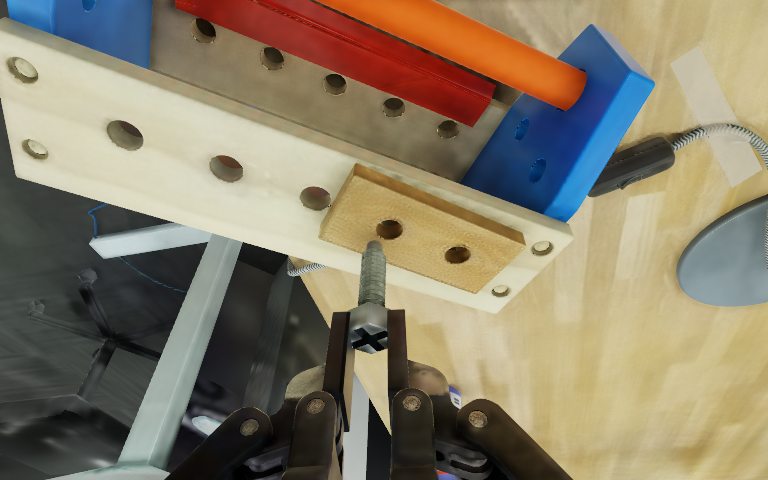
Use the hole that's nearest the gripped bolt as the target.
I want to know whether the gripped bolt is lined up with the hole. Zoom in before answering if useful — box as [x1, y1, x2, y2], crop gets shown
[310, 190, 460, 340]
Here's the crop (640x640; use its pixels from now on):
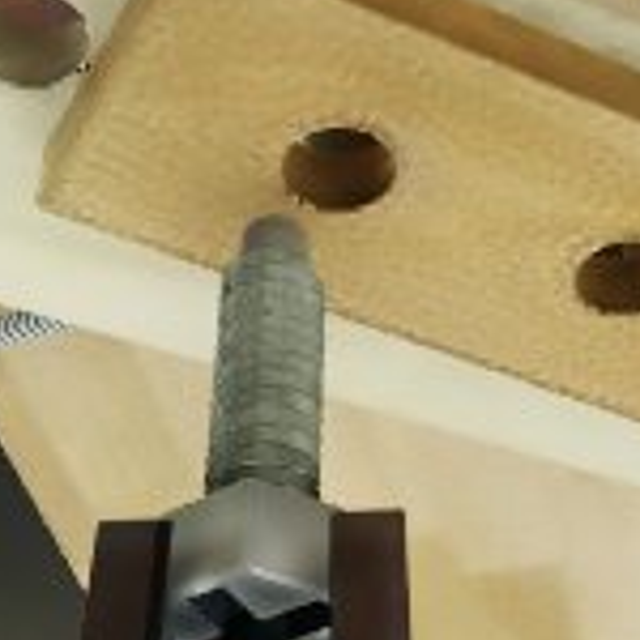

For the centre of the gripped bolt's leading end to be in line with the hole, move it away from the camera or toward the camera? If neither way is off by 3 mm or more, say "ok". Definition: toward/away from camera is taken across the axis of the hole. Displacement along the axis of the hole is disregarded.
Toward

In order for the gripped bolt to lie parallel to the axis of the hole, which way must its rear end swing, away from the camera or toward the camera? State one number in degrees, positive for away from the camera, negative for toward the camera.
3

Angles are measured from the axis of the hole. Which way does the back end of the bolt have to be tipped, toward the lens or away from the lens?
Away from the lens
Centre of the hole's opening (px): x=339, y=172
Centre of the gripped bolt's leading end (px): x=275, y=237
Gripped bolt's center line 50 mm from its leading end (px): x=255, y=626
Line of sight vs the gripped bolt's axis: 43°
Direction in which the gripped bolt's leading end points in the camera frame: [0.02, -0.67, 0.74]
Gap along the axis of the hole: 4.5 mm
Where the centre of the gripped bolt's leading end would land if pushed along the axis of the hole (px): x=276, y=208
